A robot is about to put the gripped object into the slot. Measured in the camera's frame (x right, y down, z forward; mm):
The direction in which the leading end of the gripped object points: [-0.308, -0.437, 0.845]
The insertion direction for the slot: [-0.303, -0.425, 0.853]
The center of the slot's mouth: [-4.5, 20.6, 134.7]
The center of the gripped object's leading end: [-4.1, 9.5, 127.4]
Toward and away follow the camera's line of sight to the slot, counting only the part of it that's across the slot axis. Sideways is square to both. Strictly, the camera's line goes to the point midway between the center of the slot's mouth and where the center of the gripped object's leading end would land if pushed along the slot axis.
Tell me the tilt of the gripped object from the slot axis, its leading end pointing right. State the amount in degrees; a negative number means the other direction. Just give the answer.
0
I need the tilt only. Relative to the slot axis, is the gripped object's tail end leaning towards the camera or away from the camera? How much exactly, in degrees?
Away, 1°
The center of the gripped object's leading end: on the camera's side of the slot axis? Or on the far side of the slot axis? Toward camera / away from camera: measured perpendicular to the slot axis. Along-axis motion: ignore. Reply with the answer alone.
Camera's side
